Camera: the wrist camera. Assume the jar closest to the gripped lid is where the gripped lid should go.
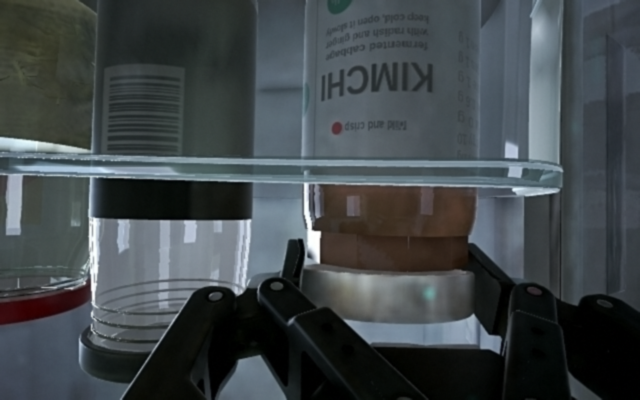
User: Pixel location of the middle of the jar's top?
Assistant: [384, 258]
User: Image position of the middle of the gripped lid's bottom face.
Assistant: [381, 268]
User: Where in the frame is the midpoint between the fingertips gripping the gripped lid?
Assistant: [376, 253]
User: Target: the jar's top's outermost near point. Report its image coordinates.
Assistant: [384, 271]
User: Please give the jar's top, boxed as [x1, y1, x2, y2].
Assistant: [308, 249, 466, 272]
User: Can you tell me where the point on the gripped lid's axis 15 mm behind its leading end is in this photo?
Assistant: [381, 303]
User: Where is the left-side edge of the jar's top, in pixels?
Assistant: [309, 255]
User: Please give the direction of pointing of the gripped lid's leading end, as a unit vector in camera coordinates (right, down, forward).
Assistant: [0.03, -0.99, 0.12]
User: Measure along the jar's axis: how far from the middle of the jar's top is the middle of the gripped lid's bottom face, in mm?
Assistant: 4 mm
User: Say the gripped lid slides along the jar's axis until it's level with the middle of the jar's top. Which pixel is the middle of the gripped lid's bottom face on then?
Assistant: [382, 258]
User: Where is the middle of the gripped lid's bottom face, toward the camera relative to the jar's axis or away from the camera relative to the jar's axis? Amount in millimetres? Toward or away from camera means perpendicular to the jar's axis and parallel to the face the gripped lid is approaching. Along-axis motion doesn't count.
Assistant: Can't tell exactly from this view: probably between 2 mm toward and 12 mm away. I'd look again from closer, or from another side.
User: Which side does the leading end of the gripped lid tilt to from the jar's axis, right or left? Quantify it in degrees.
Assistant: left, 0.8°
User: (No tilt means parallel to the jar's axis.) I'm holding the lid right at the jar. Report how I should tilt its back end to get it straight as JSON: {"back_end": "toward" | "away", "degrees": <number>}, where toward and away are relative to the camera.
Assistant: {"back_end": "away", "degrees": 5.3}
